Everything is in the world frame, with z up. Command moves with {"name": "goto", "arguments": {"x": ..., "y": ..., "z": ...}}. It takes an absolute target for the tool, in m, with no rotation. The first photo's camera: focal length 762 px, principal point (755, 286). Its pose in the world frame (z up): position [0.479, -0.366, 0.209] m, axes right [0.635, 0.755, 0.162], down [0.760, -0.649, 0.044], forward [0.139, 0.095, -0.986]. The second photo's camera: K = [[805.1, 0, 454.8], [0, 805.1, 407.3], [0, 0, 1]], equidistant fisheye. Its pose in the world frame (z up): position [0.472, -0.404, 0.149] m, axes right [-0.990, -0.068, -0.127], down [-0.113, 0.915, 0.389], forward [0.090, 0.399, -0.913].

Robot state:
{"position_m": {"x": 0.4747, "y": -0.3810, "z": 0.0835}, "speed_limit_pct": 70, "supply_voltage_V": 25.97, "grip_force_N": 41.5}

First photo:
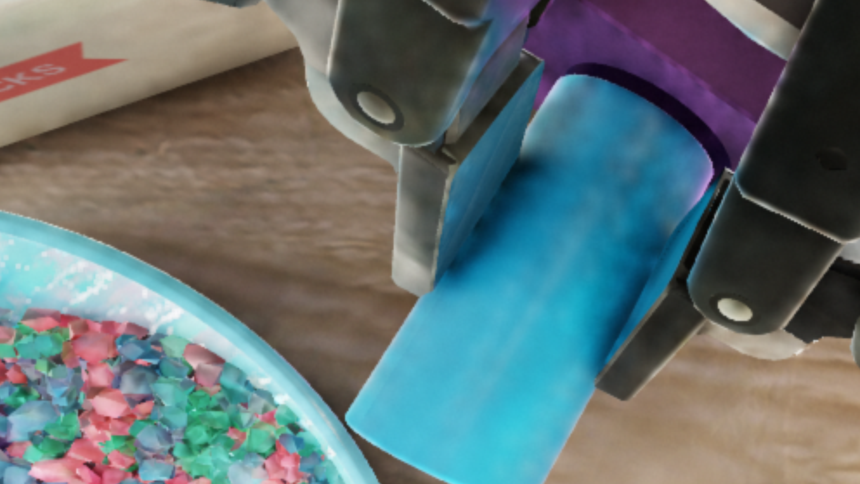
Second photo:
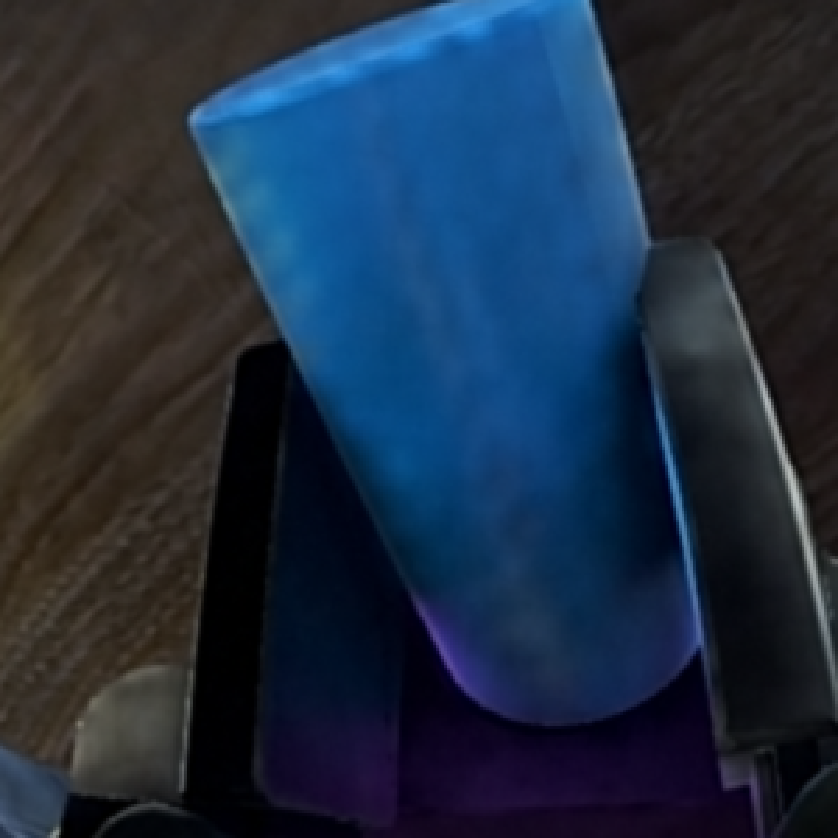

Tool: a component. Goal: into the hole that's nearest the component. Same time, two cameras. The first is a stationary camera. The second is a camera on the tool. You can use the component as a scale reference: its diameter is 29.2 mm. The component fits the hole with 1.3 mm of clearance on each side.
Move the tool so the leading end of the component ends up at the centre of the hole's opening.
{"name": "goto", "arguments": {"x": 0.4754, "y": -0.3790, "z": 0.0804}}
